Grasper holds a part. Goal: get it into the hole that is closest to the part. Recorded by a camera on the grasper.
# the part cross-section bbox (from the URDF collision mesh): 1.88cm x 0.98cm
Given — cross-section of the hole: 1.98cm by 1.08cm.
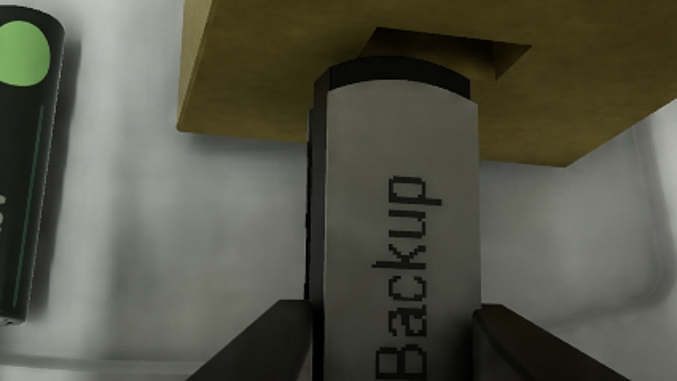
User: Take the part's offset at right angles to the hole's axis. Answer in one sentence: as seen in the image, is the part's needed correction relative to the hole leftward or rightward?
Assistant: Its needed correction is rightward.
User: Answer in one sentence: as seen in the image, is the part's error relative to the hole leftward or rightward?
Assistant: Its error is leftward.
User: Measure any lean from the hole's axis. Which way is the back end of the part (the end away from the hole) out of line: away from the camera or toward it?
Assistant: Away from the camera
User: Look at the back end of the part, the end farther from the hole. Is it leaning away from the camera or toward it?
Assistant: Away
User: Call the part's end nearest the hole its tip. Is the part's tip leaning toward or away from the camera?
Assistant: It's leaning toward the camera.
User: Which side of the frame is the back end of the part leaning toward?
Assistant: Left
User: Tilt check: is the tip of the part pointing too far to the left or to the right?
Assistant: right
